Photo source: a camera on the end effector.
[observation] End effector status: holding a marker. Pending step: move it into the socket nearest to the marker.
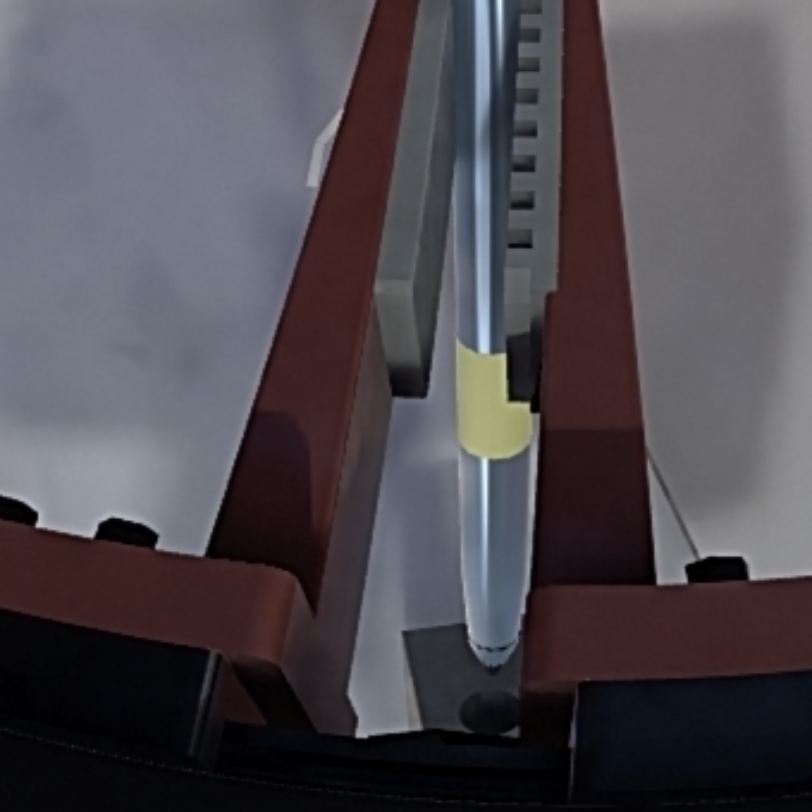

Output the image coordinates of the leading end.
(493, 670)

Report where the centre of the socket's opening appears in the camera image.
(491, 712)

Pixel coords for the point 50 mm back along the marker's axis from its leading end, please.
(494, 443)

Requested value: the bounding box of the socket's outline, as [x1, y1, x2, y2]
[457, 689, 525, 735]

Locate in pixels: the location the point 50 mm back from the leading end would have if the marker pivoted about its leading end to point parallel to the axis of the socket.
(488, 423)

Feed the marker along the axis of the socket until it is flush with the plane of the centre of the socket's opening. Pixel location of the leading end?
(493, 712)

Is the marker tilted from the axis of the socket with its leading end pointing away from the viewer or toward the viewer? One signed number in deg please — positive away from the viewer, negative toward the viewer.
4.7

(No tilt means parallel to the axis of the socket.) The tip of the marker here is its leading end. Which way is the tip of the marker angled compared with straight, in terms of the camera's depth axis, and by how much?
Away from the camera, 4.7°

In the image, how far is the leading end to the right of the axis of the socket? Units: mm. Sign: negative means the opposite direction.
0

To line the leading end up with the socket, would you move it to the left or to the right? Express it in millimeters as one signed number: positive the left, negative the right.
0

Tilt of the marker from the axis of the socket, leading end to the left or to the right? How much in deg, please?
left, 0.8°
